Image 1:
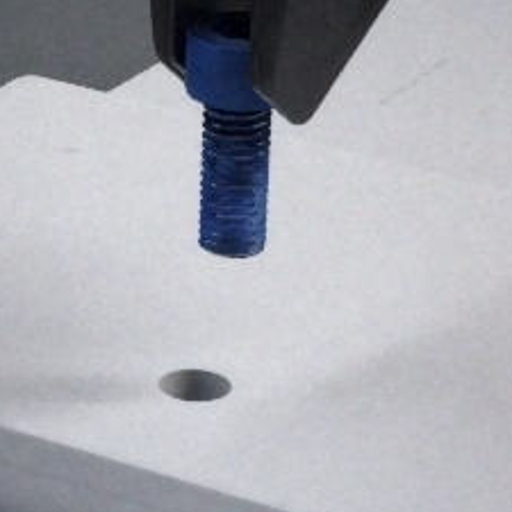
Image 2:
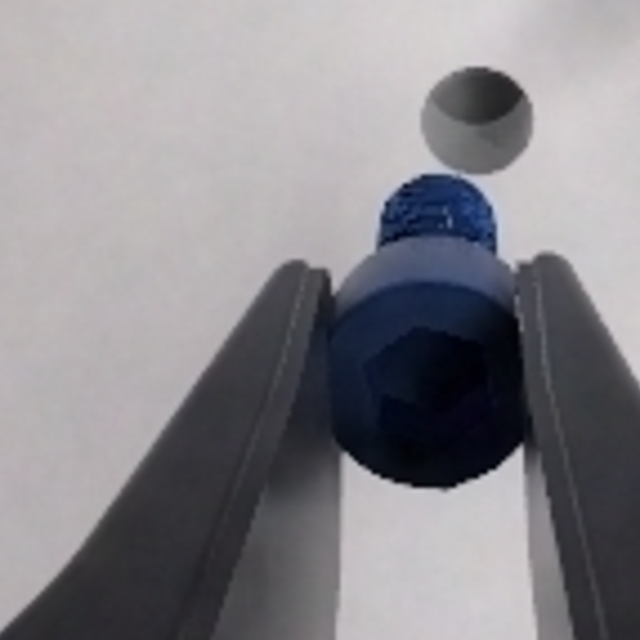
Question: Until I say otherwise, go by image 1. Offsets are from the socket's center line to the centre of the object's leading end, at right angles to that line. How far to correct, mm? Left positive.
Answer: 4 mm
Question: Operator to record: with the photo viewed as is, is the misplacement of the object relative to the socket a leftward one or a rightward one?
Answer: Rightward
